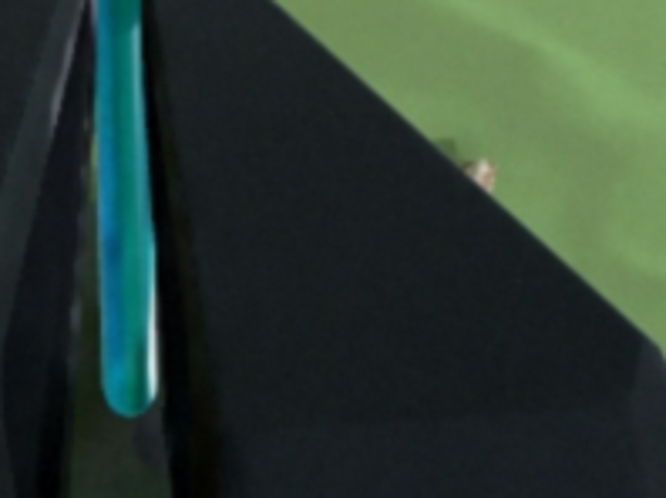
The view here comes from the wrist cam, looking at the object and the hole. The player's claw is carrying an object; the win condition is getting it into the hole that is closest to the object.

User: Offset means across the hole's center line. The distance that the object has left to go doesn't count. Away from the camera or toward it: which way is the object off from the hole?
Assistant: away
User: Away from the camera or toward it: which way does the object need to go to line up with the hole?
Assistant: toward
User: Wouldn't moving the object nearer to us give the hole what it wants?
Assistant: Yes
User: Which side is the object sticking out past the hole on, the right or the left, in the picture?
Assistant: left
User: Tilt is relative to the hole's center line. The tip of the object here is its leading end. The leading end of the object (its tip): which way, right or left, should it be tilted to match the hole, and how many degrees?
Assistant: Right, 6°
